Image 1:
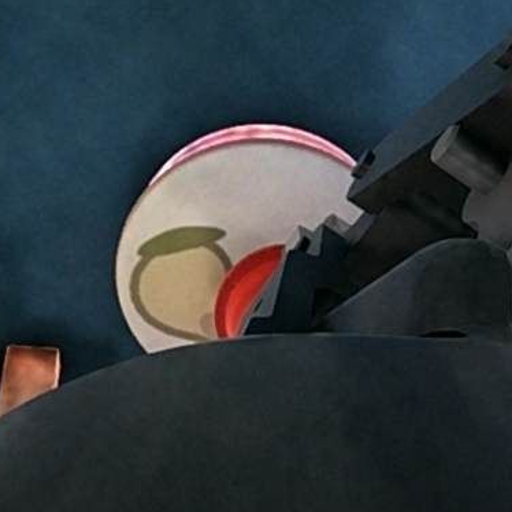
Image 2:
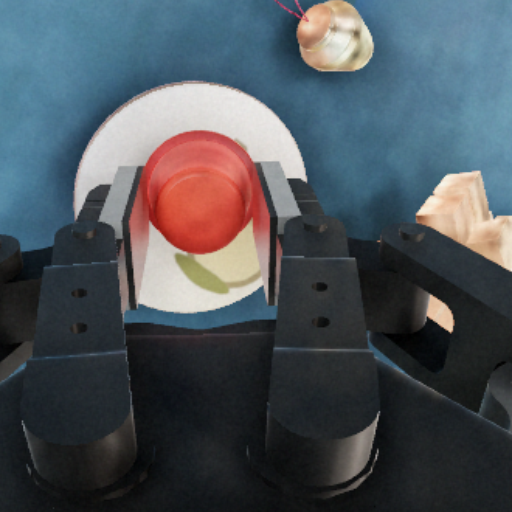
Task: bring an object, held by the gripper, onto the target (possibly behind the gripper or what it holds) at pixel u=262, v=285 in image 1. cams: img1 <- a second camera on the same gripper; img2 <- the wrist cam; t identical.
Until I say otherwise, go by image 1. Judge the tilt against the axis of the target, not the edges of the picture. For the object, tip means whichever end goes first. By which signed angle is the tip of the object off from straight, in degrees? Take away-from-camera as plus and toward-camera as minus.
+9°
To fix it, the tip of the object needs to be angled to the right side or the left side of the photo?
It needs to be angled to the right side.
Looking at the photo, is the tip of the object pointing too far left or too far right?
It's pointing too far left.
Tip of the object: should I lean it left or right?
Right.
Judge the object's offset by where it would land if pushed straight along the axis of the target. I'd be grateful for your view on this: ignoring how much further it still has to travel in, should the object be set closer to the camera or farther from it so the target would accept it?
closer
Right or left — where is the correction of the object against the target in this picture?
Left
